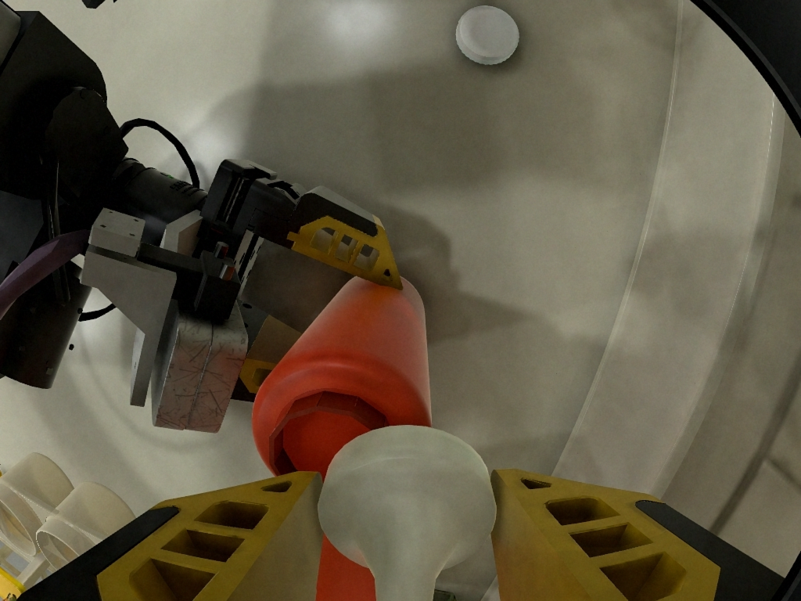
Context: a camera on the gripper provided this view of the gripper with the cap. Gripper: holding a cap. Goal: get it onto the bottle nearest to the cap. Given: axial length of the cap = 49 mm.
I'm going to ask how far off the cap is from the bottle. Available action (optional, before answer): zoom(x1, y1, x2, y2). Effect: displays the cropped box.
zoom(210, 181, 630, 601)
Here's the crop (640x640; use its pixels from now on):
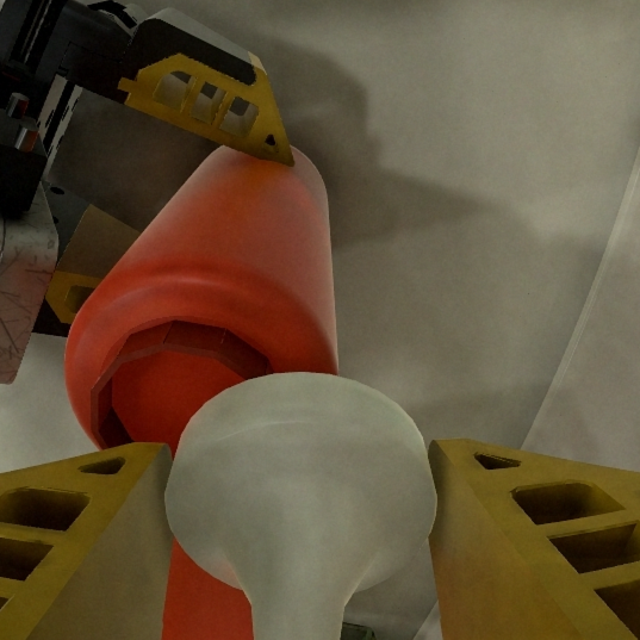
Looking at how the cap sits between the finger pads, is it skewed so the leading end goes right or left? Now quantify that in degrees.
right, 2 degrees
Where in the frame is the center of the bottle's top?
[183, 431]
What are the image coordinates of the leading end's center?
[301, 471]
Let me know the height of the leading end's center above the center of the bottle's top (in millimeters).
7 mm
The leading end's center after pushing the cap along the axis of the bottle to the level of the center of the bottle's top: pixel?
[302, 443]
